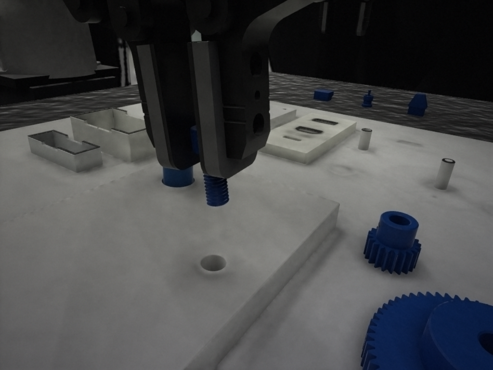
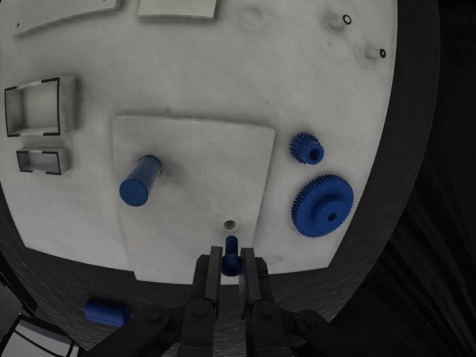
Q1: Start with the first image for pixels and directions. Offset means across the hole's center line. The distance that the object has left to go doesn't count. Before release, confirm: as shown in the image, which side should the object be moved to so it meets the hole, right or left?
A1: Left
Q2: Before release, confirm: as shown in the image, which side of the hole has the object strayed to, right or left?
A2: Right
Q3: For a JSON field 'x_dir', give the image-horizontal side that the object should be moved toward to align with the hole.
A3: left
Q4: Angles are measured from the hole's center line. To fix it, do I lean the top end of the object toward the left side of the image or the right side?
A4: Right side
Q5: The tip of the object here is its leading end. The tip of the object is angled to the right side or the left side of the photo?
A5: It is angled to the right side.
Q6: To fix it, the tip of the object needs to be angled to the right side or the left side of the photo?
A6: It needs to be angled to the left side.
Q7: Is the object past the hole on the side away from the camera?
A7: Yes
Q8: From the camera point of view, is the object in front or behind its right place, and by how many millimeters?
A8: Behind, 4.9 mm
